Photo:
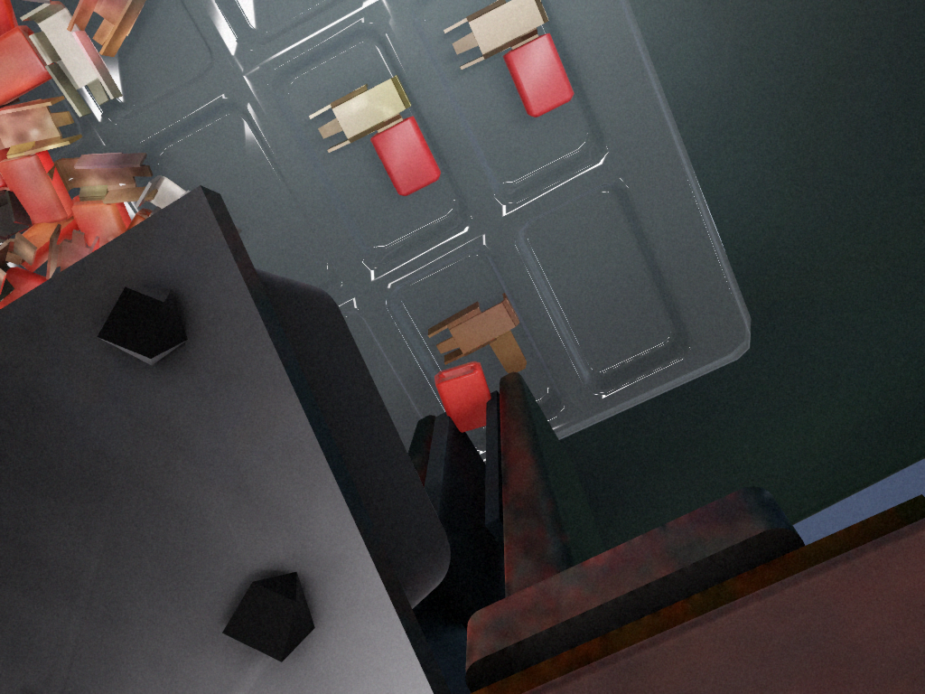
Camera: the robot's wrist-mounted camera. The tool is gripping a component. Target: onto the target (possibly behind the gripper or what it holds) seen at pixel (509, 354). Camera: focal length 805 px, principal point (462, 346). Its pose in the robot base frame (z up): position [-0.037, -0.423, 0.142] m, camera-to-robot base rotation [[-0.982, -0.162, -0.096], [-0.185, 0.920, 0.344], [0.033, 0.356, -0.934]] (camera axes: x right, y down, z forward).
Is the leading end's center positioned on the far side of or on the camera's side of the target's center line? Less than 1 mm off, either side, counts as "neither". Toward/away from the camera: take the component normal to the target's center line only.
far side

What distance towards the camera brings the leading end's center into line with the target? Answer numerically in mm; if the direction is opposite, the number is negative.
1

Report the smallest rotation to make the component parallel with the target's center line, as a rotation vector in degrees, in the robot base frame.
[9, 5, 0]

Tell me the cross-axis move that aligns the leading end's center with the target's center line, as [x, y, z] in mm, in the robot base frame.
[-7.7, -4.1, 0.0]

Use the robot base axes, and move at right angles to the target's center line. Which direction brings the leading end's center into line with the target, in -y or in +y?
-y

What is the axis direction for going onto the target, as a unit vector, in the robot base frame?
[0.00, 0.00, -1.00]

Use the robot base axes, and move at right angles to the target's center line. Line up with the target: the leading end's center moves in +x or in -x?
-x

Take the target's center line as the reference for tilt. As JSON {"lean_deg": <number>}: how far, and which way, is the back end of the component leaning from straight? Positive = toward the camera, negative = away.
{"lean_deg": -10.5}

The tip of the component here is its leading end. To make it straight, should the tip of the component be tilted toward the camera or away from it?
The tip should be tilted 10.5° away from the camera.

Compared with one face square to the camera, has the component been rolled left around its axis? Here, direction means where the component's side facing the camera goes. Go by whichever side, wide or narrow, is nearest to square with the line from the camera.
yes

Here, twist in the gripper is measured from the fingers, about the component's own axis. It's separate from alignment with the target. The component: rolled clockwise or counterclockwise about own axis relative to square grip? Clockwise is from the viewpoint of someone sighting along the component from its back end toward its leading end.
clockwise
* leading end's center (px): (465, 390)
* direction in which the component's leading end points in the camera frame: [-0.09, -0.51, 0.85]
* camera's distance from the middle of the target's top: 14.7 cm
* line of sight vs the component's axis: 34.5°
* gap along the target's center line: 10 mm
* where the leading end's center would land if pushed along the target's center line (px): (463, 368)
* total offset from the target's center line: 9 mm
